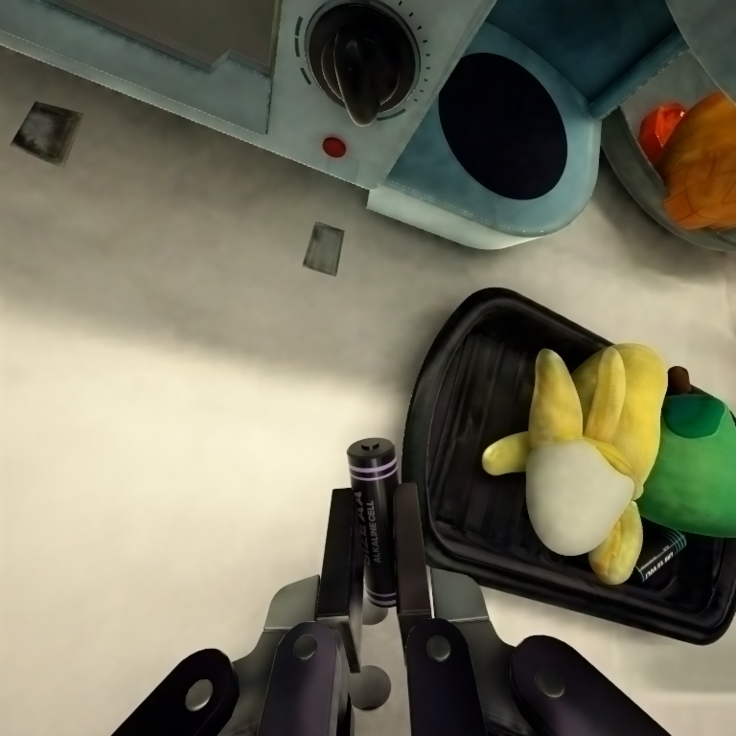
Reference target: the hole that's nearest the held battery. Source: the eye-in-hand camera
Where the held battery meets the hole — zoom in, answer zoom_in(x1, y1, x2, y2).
zoom_in(270, 376, 630, 736)
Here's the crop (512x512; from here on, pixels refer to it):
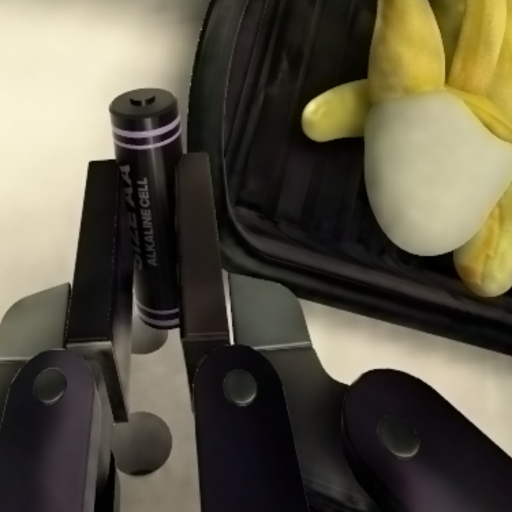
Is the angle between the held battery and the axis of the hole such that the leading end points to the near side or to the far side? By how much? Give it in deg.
4° to the far side
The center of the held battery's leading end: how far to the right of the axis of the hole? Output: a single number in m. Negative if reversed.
+0.0084
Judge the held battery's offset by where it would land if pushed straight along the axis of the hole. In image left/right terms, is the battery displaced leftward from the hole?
No
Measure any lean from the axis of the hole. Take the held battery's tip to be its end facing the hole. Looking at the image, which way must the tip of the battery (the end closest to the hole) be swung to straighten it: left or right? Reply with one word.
left
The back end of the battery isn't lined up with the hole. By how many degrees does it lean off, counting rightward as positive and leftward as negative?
-3°
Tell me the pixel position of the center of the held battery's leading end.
(167, 305)
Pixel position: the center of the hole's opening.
(139, 441)
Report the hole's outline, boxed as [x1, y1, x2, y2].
[106, 411, 172, 476]
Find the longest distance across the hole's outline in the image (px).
67
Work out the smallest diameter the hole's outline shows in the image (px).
63
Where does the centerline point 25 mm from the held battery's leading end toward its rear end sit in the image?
(155, 205)
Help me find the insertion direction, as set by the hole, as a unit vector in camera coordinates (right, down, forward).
[0.06, 0.99, 0.13]
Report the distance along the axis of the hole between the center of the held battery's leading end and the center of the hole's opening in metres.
0.0334 m
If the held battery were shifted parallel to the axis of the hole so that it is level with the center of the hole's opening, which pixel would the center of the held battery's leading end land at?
(175, 437)
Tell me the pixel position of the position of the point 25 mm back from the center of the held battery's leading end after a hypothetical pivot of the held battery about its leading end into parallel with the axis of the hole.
(161, 200)
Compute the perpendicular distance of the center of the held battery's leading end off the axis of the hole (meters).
0.0085
